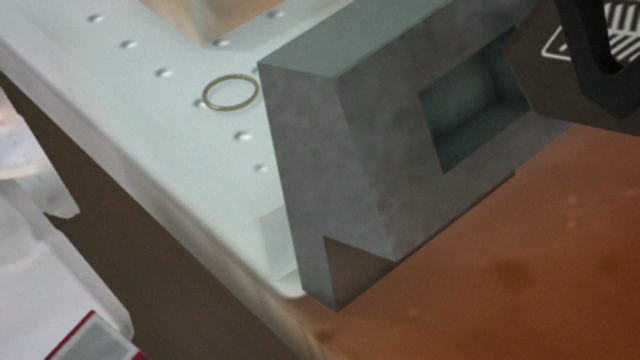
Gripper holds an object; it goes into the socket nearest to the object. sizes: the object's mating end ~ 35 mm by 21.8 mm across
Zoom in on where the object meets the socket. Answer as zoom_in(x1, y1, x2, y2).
zoom_in(310, 0, 640, 330)
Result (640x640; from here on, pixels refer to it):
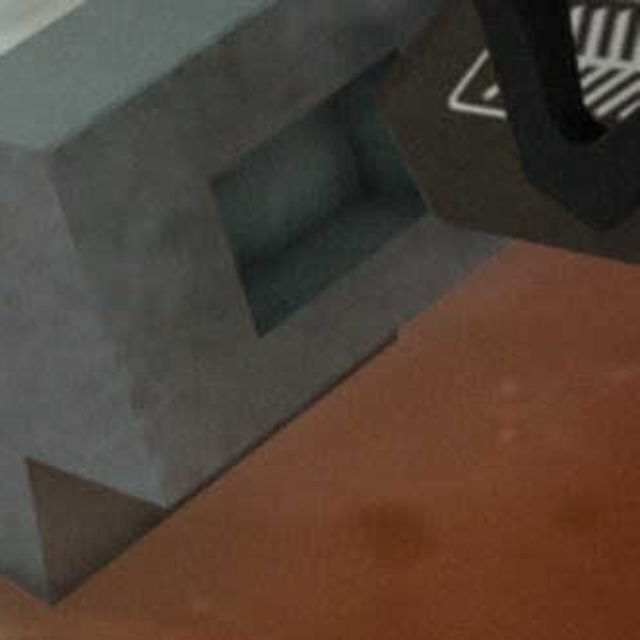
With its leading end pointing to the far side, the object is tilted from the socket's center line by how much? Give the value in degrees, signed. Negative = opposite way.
-1.1
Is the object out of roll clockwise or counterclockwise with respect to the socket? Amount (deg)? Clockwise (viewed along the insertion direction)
Counterclockwise, 13.9 degrees
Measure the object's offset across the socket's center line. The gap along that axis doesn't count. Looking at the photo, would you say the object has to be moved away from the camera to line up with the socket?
No
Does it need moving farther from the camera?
No.
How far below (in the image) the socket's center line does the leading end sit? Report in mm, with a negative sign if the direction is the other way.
-18
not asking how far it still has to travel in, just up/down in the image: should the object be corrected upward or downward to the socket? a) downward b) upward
a
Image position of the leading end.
(453, 83)
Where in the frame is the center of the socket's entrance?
(328, 192)
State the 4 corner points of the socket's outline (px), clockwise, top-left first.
(207, 179), (397, 47), (439, 203), (258, 339)
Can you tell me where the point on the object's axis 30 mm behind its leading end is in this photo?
(619, 105)
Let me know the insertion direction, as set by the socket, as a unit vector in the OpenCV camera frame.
[-0.61, -0.19, 0.77]
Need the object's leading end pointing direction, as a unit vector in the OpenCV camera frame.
[-0.62, -0.18, 0.76]
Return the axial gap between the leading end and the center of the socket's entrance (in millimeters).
2 mm
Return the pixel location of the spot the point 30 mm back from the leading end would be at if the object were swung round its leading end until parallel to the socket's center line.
(616, 106)
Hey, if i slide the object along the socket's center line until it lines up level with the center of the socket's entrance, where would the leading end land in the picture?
(444, 81)
